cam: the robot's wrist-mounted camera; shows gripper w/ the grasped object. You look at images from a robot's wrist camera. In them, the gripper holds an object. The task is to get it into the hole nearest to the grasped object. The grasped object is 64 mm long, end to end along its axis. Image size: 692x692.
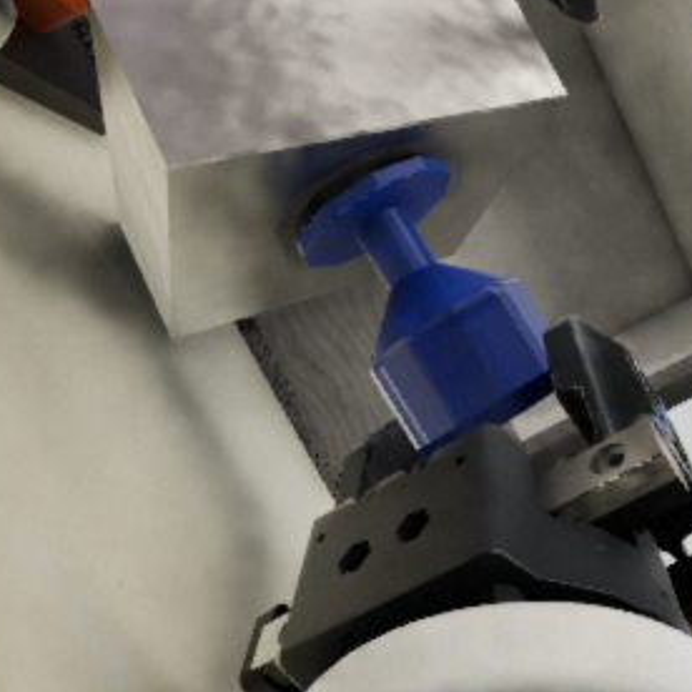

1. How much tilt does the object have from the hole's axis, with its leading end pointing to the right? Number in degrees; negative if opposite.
-5
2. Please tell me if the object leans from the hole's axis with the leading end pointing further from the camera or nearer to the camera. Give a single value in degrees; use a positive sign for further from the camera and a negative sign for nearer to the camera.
-6
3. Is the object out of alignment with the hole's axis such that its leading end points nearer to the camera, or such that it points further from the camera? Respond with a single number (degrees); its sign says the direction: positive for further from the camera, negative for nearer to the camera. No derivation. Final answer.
-6
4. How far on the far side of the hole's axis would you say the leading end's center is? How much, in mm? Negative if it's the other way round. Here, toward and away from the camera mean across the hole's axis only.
-8.7
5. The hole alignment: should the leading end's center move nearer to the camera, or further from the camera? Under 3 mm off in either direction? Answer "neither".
further
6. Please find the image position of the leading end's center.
x=371, y=208
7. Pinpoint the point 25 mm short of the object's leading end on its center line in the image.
x=422, y=291
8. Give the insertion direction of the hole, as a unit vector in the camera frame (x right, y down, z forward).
[-0.45, -0.88, 0.12]
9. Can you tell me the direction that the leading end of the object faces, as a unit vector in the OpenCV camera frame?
[-0.52, -0.85, 0.00]
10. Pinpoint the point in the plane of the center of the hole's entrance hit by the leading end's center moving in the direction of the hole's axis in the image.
x=363, y=193
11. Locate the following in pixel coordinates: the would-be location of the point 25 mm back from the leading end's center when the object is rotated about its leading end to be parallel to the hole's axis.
x=413, y=293
